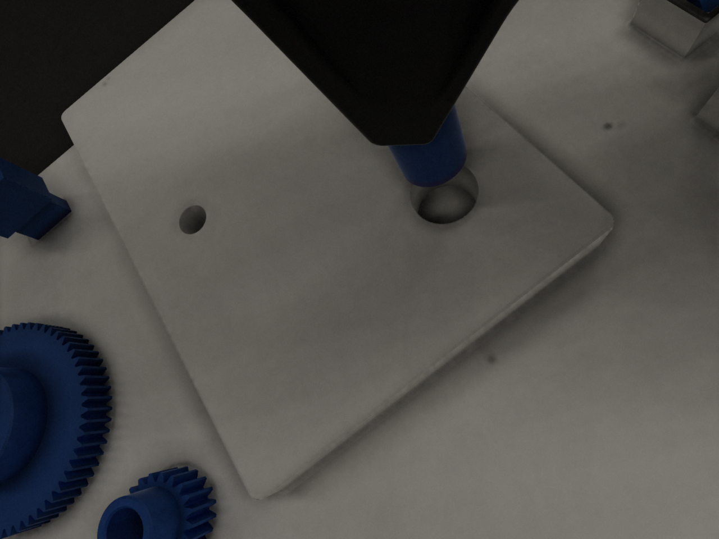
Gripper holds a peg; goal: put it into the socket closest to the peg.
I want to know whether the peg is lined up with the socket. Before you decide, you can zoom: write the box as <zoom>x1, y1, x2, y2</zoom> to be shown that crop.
<zoom>360, 90, 520, 250</zoom>
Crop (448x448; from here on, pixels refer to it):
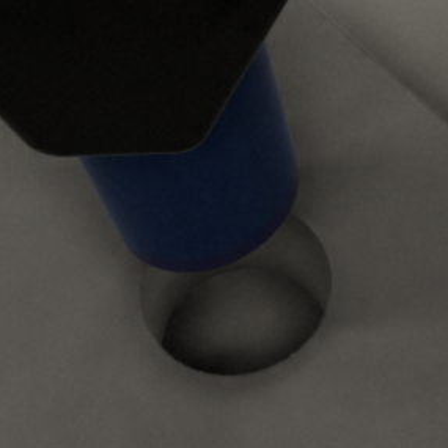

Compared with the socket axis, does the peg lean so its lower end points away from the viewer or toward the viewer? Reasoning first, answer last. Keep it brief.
If it were straight, the peg would be seen about 30° from end-on
It's seen about 38° from end-on
Its tail end leans 38 - 30 = 8° away from the viewer, so its lower end points toward the viewer
=> toward

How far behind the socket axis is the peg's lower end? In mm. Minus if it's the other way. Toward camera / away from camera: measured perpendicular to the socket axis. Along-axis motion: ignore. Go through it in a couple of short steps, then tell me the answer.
Lower end at (205, 193), socket at (233, 286)
Gap along the axis ≈ 8.4 mm
Pushed straight in, it lands at (214, 240)
Its miss has a component of 49.4 px away from the viewer
Scale that way ≈ 9.94 px/mm
Offset = 49.4 / 9.94 = 5.0 mm
=> 5.0
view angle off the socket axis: 26 degrees
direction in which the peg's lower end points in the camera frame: [0.39, 0.36, 0.85]
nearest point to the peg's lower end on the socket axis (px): (225, 242)
